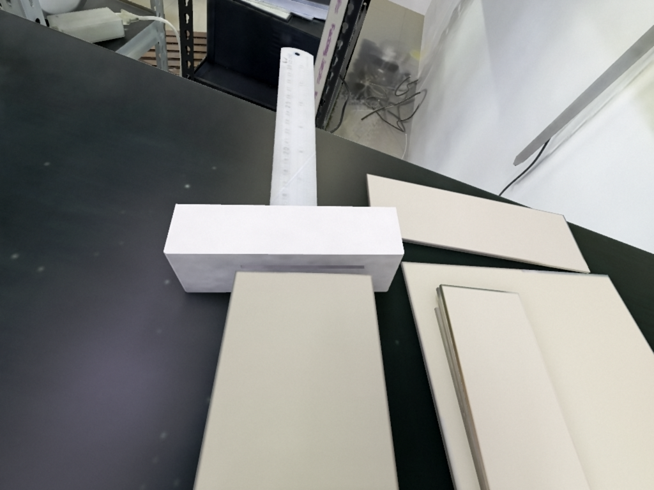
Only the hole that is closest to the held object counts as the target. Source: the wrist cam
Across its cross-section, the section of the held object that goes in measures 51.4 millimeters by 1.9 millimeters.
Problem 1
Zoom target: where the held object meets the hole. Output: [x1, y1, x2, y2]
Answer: [140, 90, 540, 490]
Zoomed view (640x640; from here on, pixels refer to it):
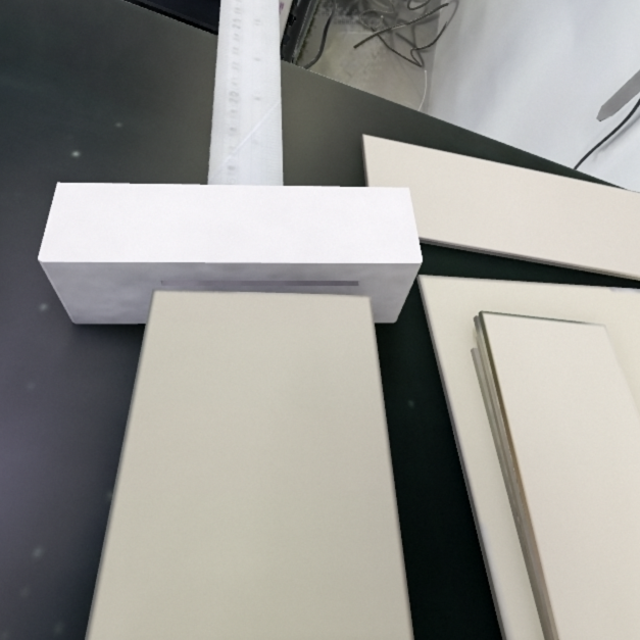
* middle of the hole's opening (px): [261, 283]
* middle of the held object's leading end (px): [263, 294]
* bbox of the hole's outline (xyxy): [160, 280, 360, 285]
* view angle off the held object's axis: 52°
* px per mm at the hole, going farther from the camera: 2.0
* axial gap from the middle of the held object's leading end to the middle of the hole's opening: 0.010 m
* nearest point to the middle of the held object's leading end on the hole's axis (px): [261, 317]
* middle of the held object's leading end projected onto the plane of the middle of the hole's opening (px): [262, 259]
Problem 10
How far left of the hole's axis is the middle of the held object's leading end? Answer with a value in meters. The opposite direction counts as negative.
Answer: 0.000
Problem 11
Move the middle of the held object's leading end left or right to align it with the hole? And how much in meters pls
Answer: 0.000 m
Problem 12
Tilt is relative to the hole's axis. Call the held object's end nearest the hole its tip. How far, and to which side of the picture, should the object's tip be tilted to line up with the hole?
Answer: 2° to the left
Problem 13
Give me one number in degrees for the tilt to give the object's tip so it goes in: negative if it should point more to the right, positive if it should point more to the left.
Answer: +2°
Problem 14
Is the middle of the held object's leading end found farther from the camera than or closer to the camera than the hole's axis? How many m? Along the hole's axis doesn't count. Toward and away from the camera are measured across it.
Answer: closer, 0.012 m
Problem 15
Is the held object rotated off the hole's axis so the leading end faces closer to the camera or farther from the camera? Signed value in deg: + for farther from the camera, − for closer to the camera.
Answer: 8
